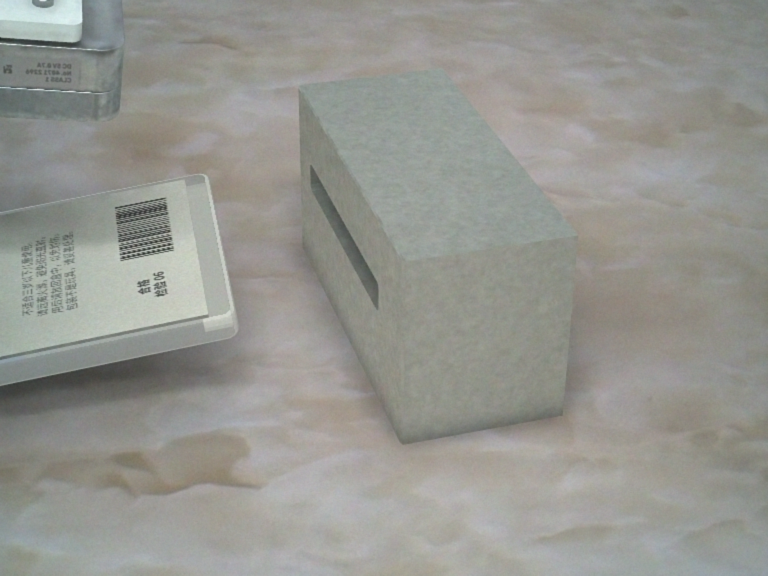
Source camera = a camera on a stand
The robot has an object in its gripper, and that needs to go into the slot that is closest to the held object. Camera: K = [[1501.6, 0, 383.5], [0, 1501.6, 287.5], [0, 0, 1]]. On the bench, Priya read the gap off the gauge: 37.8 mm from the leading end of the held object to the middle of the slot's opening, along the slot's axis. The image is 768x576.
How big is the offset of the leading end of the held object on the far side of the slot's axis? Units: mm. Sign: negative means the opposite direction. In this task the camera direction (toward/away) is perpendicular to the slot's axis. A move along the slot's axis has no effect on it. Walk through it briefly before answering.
Leading end at [224, 248], slot at [342, 233]
Gap along the axis ≈ 37.8 mm
Pushed straight in, it lands at [341, 231]
Its miss has a component of 0.0 px to the near side
Scale that way ≈ 0.72 px/mm
Offset = 0.0 / 0.72 = 0.0 mm
=> 0.0
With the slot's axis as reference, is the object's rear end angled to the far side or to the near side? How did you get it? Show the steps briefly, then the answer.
If it were straight, the object would be seen about 81° from end-on
It's seen about 91° from end-on
Its rear end leans 91 - 81 = 10° to the far side, so its leading end points to the near side
=> Far side
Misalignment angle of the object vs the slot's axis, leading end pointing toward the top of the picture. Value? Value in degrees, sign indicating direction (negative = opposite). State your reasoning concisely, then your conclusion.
Leading end at [224, 248]
50 mm back along its center line: [63, 281]
If it were straight, that would be at [61, 272]
The difference has a component of 8.8 px toward the bottom of the picture
At about 3.29 px/mm, that's 8.8 / 3.29 = 2.7 mm
Its rear end leans asin(2.7 / 50) = 3° that way, so its leading end points toward the top of the picture
=> +3
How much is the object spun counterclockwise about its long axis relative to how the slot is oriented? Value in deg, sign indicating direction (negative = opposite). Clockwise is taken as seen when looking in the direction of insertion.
-4
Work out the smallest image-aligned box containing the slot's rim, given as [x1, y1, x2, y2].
[310, 162, 378, 313]
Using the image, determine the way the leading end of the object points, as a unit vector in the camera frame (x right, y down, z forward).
[0.98, -0.20, 0.09]
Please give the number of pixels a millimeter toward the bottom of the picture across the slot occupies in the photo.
3.2
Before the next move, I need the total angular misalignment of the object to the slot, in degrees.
10
